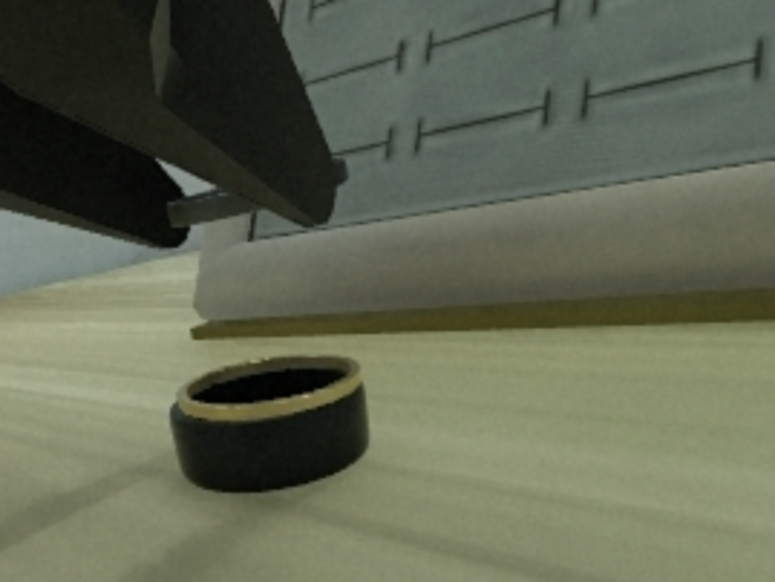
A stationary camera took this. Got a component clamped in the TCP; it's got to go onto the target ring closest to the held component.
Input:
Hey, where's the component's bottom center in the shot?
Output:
[259, 203]
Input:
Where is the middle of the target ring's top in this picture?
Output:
[267, 376]
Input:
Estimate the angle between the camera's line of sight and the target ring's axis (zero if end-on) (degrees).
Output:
76.1
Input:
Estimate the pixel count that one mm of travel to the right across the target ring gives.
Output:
8.7
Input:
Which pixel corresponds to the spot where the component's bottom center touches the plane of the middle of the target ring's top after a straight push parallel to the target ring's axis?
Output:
[284, 359]
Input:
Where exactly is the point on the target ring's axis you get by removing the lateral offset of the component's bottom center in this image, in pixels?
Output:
[238, 207]
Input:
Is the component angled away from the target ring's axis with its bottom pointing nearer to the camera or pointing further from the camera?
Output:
Further
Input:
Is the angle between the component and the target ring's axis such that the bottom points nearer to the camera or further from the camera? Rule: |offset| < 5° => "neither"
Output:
neither
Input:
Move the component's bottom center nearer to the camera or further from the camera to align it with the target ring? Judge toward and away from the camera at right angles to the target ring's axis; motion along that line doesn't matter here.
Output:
Nearer
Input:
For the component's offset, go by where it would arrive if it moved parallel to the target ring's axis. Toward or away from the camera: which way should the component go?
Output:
Toward the camera
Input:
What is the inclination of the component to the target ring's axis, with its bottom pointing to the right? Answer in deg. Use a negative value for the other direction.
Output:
4.4
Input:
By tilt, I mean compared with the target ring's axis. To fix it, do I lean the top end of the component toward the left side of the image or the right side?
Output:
Right side
